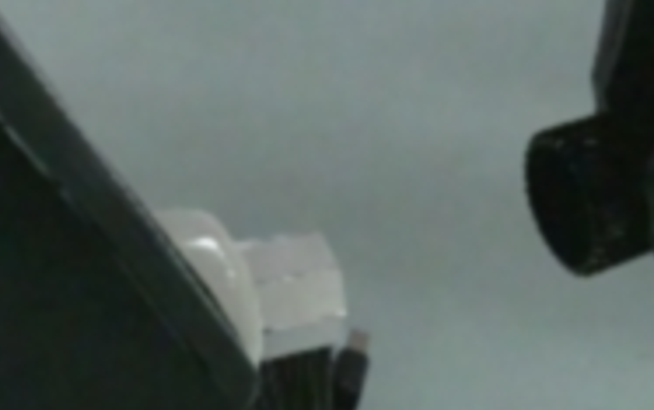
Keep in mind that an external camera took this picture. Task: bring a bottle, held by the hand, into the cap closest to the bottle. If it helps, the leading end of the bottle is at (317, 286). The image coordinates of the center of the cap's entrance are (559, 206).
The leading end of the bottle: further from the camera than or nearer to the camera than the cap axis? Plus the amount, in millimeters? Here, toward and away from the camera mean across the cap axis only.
nearer, 0.4 mm
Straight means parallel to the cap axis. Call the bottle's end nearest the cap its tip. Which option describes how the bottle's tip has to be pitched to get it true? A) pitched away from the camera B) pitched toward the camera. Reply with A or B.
B
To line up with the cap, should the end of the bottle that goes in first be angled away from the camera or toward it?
toward
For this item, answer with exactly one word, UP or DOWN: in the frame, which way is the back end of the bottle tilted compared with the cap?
UP
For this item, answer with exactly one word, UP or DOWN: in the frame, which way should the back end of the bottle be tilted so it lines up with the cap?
DOWN
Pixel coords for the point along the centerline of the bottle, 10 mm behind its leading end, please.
(226, 305)
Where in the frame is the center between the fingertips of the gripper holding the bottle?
(79, 408)
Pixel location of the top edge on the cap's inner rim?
(537, 144)
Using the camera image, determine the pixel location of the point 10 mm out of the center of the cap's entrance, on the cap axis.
(474, 235)
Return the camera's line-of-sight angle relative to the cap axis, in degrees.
66°
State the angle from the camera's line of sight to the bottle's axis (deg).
65°
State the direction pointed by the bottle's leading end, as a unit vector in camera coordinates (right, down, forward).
[0.86, -0.19, 0.47]
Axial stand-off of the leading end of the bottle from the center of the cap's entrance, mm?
27.7 mm
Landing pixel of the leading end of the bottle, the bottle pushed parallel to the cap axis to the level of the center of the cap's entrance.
(559, 202)
